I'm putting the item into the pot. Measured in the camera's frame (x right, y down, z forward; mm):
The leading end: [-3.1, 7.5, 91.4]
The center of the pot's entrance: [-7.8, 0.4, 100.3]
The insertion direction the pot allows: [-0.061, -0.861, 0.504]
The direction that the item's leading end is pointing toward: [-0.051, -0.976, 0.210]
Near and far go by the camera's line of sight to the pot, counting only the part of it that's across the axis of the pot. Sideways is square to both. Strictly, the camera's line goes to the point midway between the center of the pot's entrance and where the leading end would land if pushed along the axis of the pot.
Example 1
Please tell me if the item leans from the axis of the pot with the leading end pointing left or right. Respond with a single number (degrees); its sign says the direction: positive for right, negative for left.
0
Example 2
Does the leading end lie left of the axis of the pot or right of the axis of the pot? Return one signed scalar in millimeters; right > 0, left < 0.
4
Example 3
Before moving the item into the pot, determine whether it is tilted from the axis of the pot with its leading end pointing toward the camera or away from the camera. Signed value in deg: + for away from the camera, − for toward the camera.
-18
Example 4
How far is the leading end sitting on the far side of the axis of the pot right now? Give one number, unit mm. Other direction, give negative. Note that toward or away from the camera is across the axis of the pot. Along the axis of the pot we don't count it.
-4
